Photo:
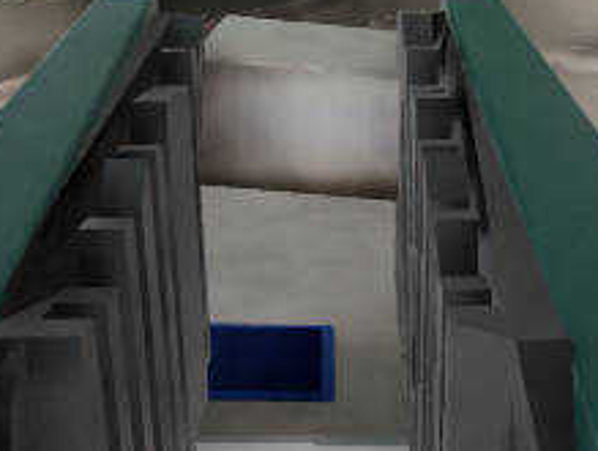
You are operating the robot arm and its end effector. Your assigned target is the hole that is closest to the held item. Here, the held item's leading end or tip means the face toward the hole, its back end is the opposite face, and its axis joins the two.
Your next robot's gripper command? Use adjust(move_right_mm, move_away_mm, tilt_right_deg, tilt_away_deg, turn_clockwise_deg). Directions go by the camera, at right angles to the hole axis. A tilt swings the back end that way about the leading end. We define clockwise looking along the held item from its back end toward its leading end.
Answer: adjust(-8.5, 1.1, 1, 8, -9)

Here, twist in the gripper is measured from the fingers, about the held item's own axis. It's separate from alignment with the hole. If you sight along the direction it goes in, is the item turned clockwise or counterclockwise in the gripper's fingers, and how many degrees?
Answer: Clockwise, 10 degrees

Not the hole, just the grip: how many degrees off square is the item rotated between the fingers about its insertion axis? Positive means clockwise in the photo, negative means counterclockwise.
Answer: 10°
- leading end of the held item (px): (310, 165)
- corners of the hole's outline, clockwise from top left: (97, 324), (323, 328), (322, 398), (63, 394)
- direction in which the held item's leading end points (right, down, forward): [-0.03, 0.93, 0.36]
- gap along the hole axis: 17.0 mm
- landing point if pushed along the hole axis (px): (305, 363)
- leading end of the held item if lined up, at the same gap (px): (203, 160)
